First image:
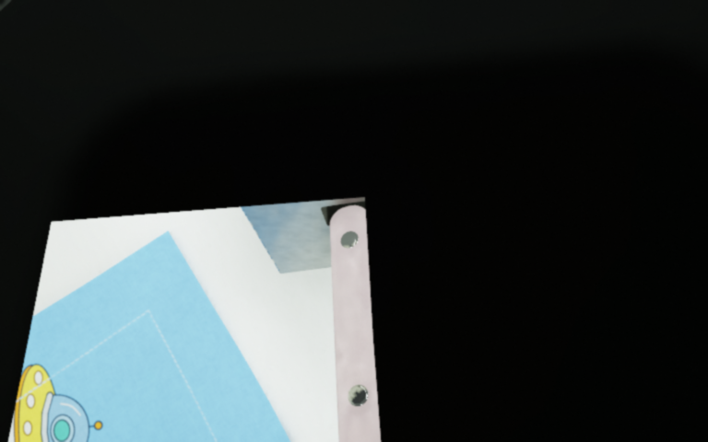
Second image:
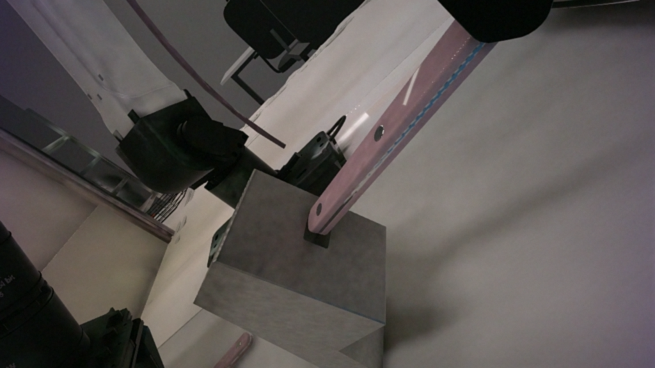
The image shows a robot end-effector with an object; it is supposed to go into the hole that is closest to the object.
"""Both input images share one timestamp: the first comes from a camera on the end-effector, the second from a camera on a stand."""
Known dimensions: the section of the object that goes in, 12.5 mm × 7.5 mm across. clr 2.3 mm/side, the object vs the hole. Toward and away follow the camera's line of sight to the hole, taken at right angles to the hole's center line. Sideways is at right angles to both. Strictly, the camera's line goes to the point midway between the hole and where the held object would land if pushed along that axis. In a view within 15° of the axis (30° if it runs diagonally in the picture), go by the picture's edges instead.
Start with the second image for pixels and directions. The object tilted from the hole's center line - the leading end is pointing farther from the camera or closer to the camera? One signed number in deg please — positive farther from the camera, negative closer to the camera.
1
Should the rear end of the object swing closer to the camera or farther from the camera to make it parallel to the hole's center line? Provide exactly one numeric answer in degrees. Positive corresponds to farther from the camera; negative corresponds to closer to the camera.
1
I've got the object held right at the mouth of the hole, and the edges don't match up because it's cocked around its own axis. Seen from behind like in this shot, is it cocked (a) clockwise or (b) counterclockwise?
b
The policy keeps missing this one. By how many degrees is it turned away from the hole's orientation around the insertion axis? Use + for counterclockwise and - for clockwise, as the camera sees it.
12°
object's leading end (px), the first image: (351, 210)
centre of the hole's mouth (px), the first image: (351, 213)
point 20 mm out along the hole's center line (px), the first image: (355, 271)
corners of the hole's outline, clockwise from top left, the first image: (320, 207), (376, 199), (380, 219), (327, 226)
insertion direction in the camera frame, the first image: [-0.07, -0.86, 0.51]
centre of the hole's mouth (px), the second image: (318, 228)
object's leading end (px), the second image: (315, 225)
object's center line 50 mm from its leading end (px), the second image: (376, 151)
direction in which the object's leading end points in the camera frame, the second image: [-0.44, 0.59, 0.68]
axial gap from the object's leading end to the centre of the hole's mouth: 0 mm
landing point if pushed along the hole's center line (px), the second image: (314, 226)
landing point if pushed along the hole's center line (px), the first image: (351, 210)
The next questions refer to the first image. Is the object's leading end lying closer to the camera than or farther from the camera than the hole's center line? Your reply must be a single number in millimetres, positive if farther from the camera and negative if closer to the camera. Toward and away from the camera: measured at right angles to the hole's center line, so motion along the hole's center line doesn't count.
-2
